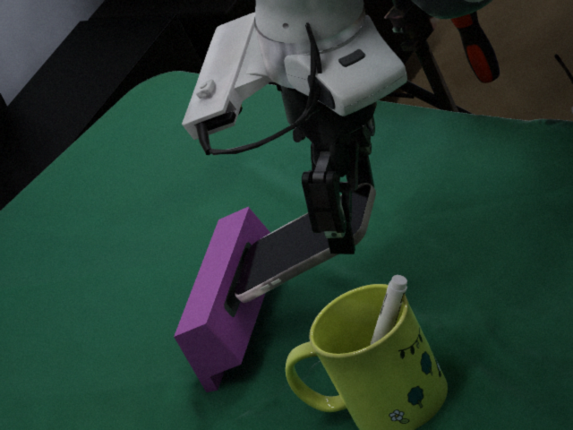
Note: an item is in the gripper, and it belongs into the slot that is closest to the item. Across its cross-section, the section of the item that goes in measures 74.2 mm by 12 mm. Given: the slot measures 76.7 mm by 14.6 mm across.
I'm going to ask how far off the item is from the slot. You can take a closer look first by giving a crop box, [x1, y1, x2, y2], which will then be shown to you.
[130, 110, 380, 360]
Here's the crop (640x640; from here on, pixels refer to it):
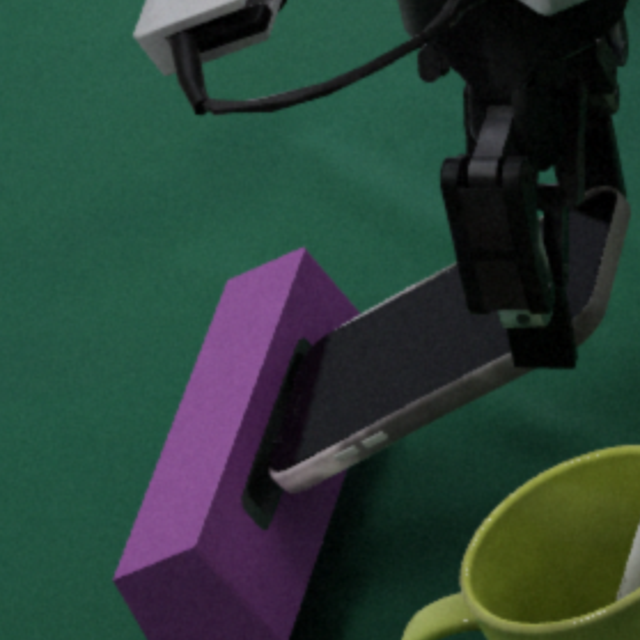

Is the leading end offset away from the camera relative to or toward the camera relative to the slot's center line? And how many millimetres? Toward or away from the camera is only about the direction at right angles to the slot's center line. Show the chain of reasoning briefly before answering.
Leading end at (292, 423), slot at (284, 433)
Gap along the axis ≈ 3.0 mm
Pushed straight in, it lands at (285, 426)
Its miss has a component of 3.7 px away from the camera
Scale that way ≈ 1.58 px/mm
Offset = 3.7 / 1.58 = 2.3 mm
=> 2.3 mm away

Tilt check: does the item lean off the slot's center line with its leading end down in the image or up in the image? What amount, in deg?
4° down

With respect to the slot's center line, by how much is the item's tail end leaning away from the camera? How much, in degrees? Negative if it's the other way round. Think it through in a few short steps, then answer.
Leading end at (292, 423)
50 mm back along its center line: (396, 369)
If it were straight, that would be at (404, 376)
The difference has a component of 3.9 px toward the camera
At about 1.55 px/mm, that's 3.9 / 1.55 = 2.5 mm
Its tail end leans asin(2.5 / 50) = 3° that way, so its leading end points away from the camera
=> -3
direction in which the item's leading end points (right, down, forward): [-0.73, 0.39, 0.56]
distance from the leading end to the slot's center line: 3.1 mm
